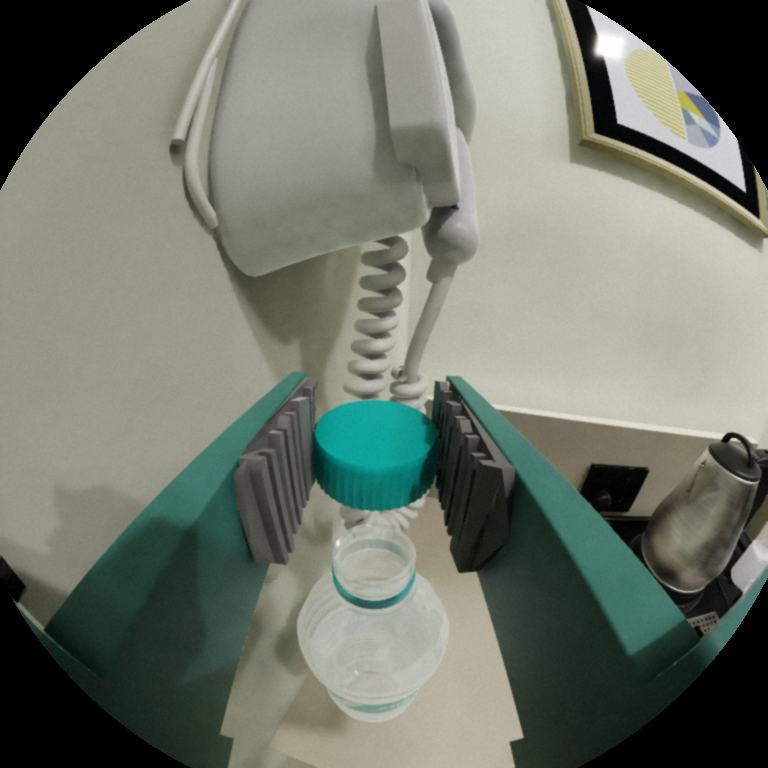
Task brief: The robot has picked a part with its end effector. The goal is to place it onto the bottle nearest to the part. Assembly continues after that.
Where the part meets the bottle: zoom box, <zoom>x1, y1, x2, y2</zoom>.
<zoom>210, 350, 500, 640</zoom>
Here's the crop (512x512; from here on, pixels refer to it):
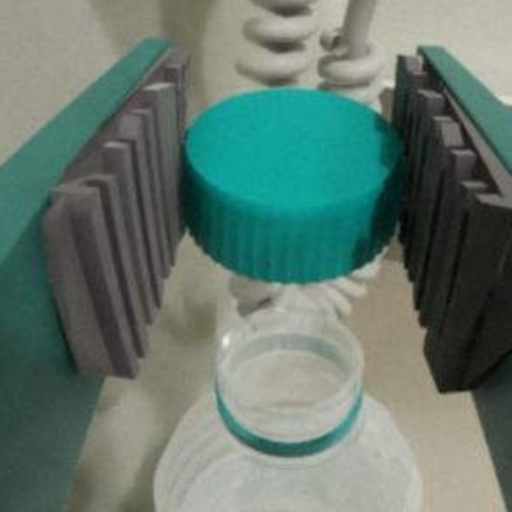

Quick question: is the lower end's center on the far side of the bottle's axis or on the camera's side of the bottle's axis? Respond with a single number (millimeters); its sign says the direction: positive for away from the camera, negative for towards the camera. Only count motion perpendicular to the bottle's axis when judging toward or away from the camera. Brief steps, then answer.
Lower end at x=291, y=204, bottle at x=289, y=355
Gap along the axis ≈ 35.9 mm
Pushed straight on, it lands at x=289, y=352
Its miss has a component of 2.4 px away from the camera
Scale that way ≈ 3.99 px/mm
Offset = 2.4 / 3.99 = 0.6 mm
So: 0.6

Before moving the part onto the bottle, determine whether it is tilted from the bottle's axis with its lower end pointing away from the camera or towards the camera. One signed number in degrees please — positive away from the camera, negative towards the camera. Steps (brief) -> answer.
If it were straight, the part would be seen about 54° from end-on
It's seen about 50° from end-on
Its tail end leans 54 - 50 = 4° towards the camera, so its lower end points away from the camera
So: 4
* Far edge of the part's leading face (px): x=292, y=145
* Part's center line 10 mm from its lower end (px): x=292, y=149
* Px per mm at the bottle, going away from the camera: 4.0
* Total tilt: 4°
